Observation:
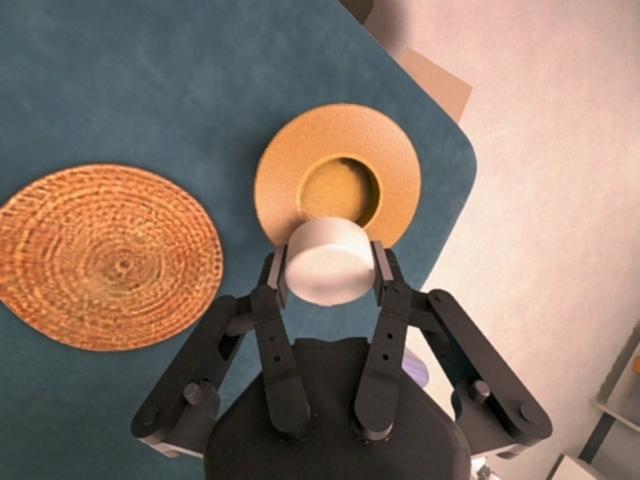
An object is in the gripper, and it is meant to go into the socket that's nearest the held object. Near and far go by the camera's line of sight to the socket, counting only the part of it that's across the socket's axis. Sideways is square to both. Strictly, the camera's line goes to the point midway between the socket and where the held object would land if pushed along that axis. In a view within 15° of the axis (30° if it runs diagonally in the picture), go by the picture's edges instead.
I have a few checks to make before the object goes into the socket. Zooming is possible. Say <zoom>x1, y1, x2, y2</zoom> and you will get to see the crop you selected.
<zoom>180, 50, 450, 320</zoom>
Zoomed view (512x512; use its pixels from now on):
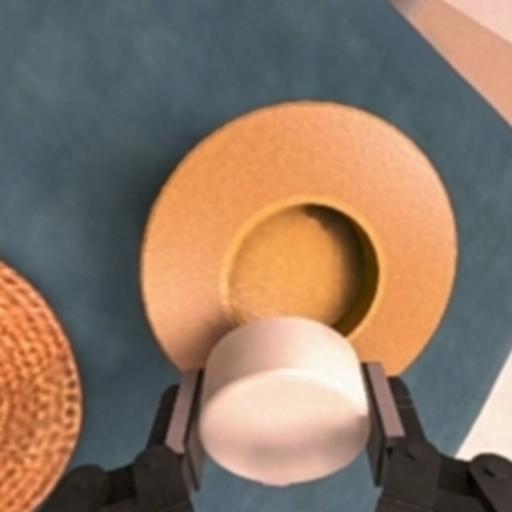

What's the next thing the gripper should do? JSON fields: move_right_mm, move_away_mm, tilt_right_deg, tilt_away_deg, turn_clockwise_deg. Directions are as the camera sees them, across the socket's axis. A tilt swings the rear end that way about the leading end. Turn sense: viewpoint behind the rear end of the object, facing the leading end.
{"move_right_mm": 22.2, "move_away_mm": -22.0, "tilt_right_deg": 14, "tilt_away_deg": -11, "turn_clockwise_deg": 0}

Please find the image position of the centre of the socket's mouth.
[304, 284]

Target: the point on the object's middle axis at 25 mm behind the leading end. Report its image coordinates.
[283, 432]

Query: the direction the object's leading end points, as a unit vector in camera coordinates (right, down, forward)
[0.01, -0.67, 0.75]

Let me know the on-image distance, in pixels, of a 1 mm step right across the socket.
2.8

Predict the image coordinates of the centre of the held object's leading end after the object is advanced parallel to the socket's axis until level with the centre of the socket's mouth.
[275, 359]

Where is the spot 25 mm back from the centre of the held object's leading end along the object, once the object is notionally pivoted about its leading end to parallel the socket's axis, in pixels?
[295, 415]
